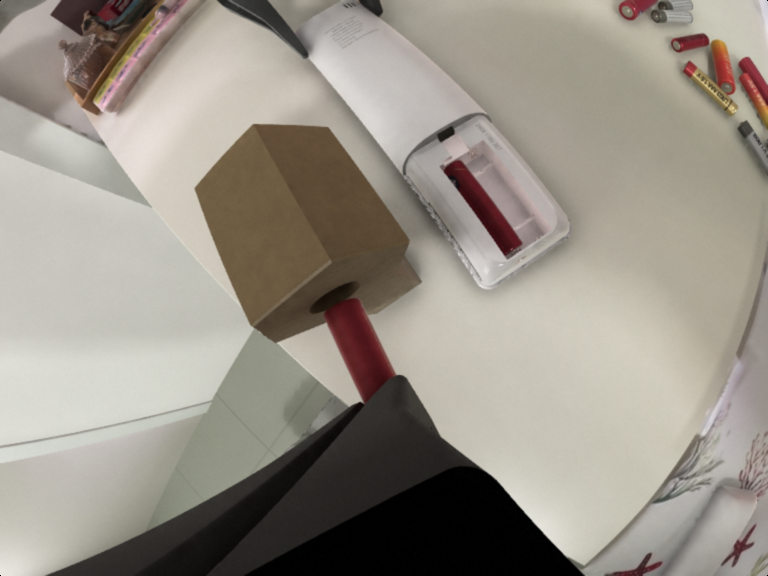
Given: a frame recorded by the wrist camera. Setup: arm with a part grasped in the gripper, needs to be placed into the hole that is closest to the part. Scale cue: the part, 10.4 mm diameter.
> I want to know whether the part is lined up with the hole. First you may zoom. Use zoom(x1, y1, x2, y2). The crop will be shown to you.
zoom(230, 260, 410, 440)
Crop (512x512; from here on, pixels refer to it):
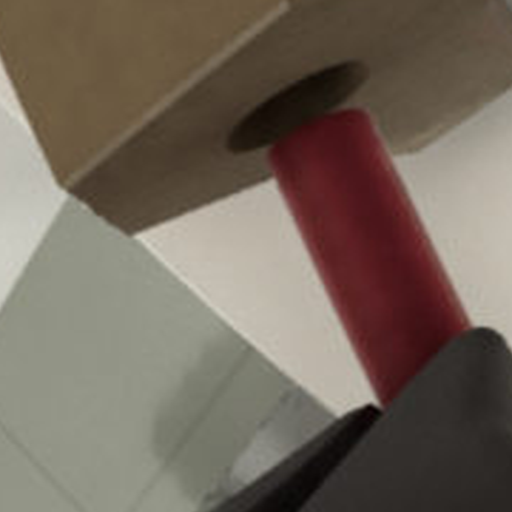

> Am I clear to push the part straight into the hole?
No. Swing the part's tail end 6° to the right, pivoting on its leading end. Move the part 1.9 mm further from the camera. Then slide it straight in.

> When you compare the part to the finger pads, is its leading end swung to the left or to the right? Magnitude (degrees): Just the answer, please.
Left, 1°

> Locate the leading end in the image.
[314, 129]

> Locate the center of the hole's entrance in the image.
[299, 107]

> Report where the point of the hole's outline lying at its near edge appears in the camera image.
[287, 87]

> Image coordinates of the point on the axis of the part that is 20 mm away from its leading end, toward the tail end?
[412, 335]

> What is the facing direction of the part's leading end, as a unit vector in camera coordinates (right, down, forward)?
[-0.43, -0.87, 0.22]

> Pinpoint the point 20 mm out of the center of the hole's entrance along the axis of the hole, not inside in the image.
[413, 297]

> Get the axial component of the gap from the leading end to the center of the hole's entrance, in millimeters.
2.9 mm

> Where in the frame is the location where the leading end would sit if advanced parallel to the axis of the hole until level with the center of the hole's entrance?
[298, 101]

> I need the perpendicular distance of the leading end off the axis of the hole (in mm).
1.9 mm
